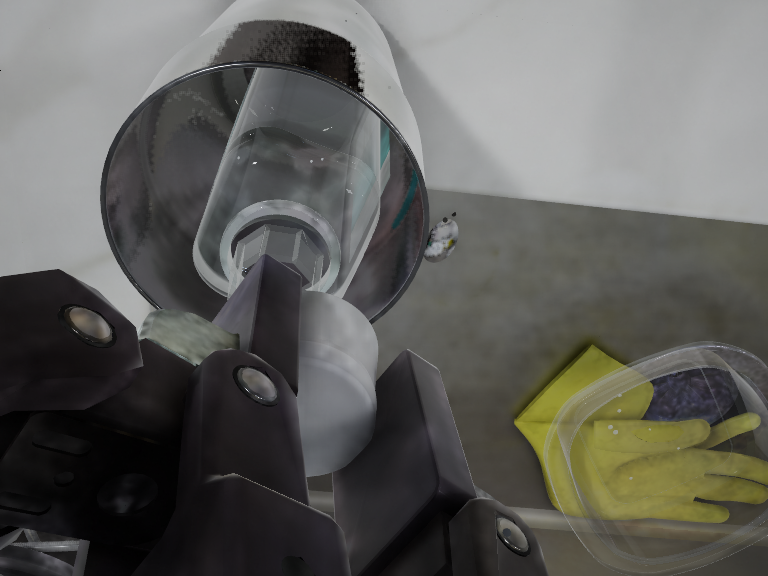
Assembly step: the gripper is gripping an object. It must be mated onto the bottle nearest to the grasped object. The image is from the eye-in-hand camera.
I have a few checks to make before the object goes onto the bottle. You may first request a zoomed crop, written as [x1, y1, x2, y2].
[140, 130, 450, 440]
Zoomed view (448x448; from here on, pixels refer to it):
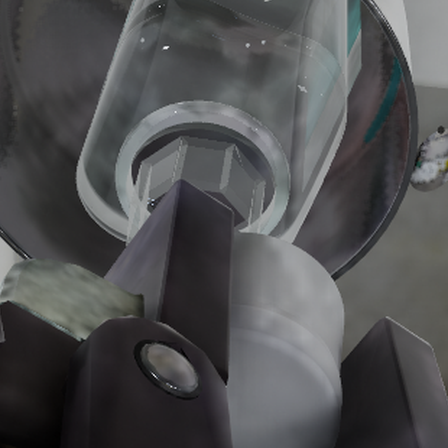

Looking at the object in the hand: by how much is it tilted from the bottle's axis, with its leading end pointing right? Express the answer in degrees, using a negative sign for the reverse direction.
+1

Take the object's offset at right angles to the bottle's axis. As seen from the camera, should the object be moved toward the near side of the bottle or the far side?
far

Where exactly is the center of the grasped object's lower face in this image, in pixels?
(244,314)

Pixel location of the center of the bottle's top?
(192,235)

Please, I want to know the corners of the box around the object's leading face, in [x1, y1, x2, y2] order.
[144, 230, 344, 390]

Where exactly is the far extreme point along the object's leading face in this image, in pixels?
(231,390)

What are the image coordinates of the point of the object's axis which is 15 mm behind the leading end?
(231,398)

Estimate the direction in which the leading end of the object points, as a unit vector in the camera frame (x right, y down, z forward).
[0.02, -0.54, 0.84]

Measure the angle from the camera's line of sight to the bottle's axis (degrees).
34 degrees

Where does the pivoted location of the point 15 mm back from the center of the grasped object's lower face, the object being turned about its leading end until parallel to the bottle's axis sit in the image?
(234,399)

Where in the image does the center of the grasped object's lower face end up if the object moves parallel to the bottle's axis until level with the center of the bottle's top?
(255,219)

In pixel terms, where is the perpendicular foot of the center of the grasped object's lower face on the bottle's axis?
(174,331)
